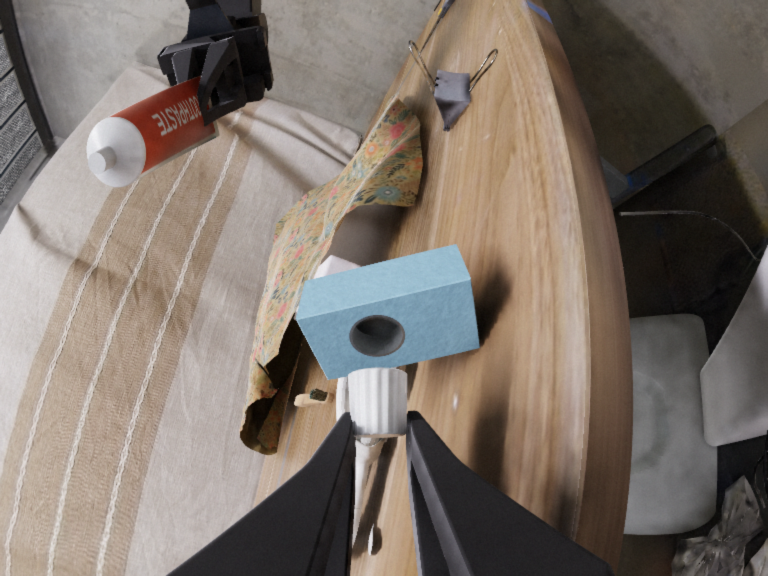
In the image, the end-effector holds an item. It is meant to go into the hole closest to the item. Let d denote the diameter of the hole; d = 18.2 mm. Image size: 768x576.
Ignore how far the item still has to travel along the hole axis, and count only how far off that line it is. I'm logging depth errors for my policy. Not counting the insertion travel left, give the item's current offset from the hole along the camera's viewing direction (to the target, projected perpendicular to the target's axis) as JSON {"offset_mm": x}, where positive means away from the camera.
{"offset_mm": -10}
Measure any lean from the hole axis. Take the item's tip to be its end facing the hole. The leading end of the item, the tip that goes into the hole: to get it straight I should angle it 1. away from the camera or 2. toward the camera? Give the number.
1
